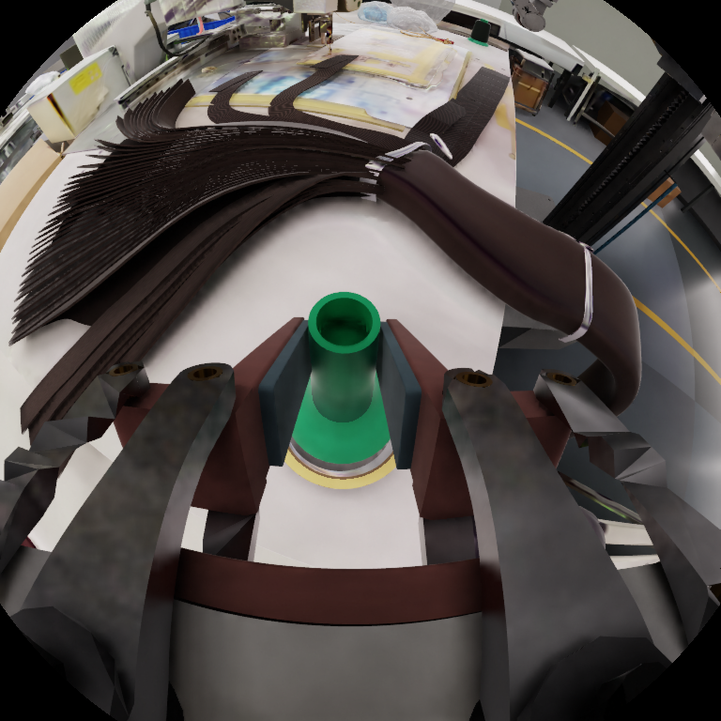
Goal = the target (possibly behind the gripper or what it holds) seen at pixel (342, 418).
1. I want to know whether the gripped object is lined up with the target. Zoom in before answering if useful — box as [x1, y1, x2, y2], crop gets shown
[210, 250, 490, 530]
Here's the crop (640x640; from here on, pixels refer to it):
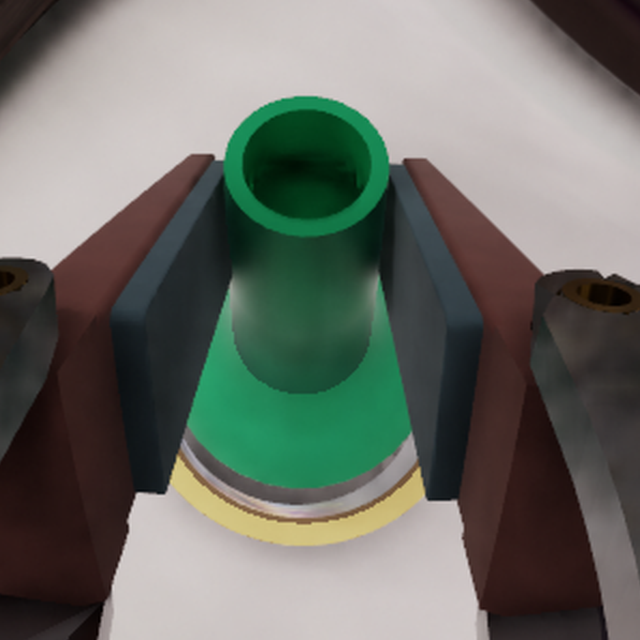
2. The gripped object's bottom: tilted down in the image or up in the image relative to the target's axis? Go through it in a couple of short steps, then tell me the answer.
Bottom at (301, 356)
50 mm back along its center line: (304, 287)
If it were straight, that would be at (304, 332)
The difference has a component of 46.5 px up in the image
At about 5.16 px/mm, that's 46.5 / 5.16 = 9.0 mm
Its upper end leans asin(9.0 / 50) = 10° that way, so its bottom points down in the image
So: Down
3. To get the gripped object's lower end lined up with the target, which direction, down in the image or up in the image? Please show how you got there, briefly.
Bottom at (301, 356), target at (301, 383)
Gap along the axis ≈ 15.9 mm
Pushed straight in, it lands at (300, 361)
Its miss has a component of 22.8 px up in the image
Scale that way ≈ 3.49 px/mm
Offset = 22.8 / 3.49 = 6.5 mm
So: Down
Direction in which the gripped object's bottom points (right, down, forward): [-0.07, 0.41, 0.91]
